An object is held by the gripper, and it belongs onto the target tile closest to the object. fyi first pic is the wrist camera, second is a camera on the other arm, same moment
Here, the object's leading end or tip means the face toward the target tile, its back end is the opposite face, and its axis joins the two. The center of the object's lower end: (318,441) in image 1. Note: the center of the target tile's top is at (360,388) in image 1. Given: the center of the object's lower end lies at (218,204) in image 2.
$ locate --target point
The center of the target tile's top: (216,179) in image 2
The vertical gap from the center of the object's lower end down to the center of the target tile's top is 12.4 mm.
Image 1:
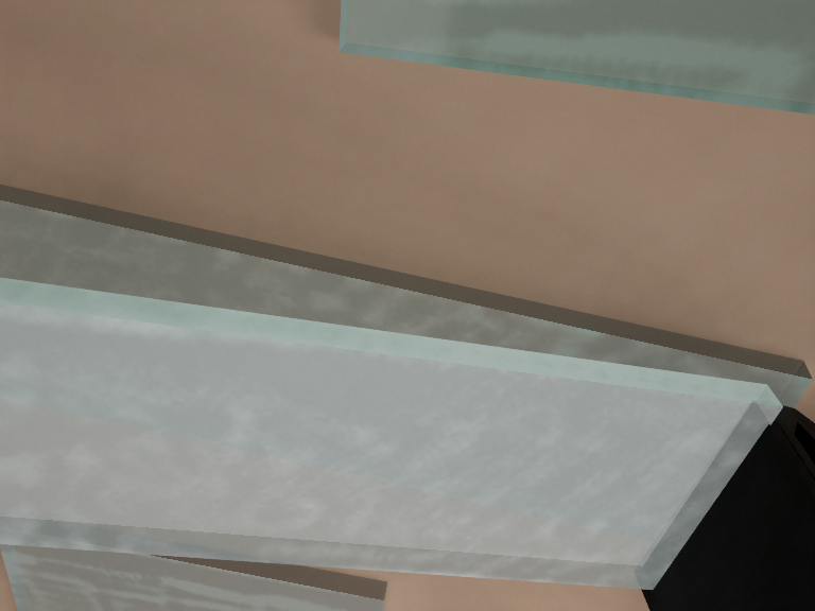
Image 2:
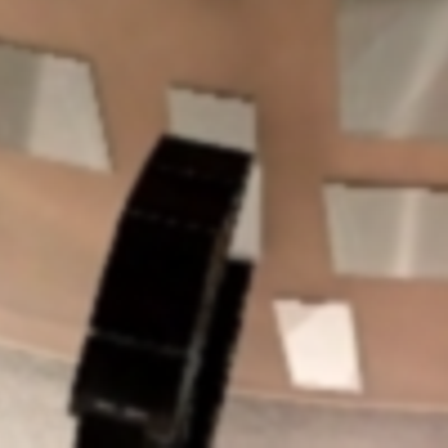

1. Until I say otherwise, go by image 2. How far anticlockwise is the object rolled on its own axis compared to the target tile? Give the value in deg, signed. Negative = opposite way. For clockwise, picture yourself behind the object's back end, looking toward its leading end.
-4
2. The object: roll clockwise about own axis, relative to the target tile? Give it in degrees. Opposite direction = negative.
4
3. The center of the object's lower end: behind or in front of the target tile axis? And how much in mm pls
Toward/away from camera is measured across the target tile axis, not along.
3.0 mm in front
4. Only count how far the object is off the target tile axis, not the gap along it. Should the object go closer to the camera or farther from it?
Farther
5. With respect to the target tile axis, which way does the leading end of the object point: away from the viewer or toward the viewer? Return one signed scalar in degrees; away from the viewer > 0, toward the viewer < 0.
-12
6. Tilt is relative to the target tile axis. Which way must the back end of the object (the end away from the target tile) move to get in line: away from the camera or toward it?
Toward it
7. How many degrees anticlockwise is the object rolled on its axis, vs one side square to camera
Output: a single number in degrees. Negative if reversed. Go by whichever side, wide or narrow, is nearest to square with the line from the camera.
7
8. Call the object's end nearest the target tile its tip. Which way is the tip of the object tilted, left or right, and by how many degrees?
Left, 5 degrees
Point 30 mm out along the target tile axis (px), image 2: (193,244)
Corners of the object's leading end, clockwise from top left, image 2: (168,140), (261,158), (261,255), (182,240)
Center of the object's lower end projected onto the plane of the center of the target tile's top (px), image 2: (227,177)
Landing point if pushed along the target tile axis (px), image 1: (345,357)
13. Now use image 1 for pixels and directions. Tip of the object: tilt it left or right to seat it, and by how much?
Right by 13°
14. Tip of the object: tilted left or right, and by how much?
Left by 13°
